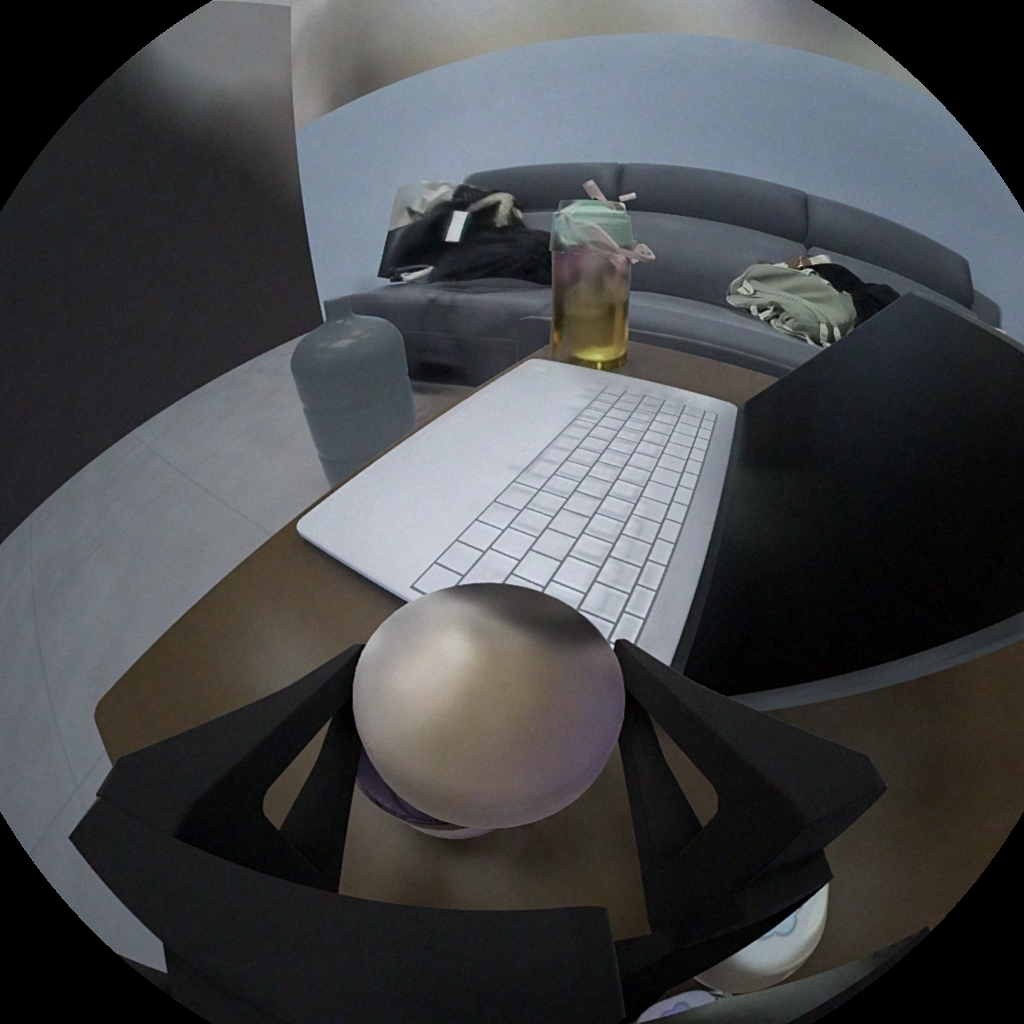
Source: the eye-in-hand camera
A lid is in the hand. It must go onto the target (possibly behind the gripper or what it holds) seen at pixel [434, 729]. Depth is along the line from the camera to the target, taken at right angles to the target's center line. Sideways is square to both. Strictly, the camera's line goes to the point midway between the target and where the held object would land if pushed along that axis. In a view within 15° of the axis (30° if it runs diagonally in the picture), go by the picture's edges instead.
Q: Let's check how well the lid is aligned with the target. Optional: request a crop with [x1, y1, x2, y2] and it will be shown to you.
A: [230, 510, 740, 1020]
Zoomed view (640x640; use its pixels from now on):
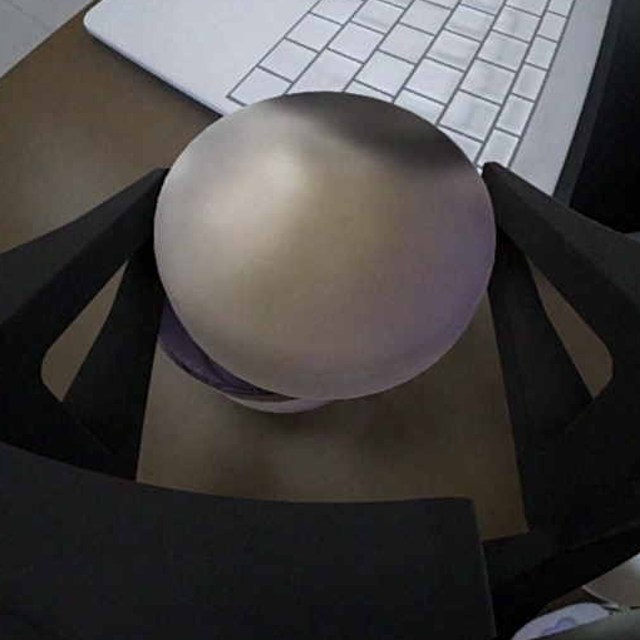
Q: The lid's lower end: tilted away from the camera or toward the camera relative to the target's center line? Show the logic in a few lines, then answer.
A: Lower end at (324, 245)
10 mm back along its center line: (324, 223)
If it were straight, that would be at (320, 227)
The difference has a component of 2.7 px away from the camera
At about 4.39 px/mm, that's 2.7 / 4.39 = 0.6 mm
Its back end leans asin(0.6 / 10) = 3° that way, so its lower end points toward the camera
=> toward
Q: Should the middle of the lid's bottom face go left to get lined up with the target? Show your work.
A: Lower end at (324, 245), target at (256, 275)
Gap along the axis ≈ 19.2 mm
Pushed straight on, it lands at (331, 273)
Its miss has a component of 69.9 px right
Scale that way ≈ 3.92 px/mm
Offset = 69.9 / 3.92 = 17.8 mm
=> yes
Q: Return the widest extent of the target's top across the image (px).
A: 240 px
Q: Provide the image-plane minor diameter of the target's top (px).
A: 219 px
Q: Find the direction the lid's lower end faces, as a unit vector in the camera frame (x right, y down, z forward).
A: [-0.04, 0.82, 0.57]
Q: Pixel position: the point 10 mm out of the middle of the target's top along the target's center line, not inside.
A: (247, 262)
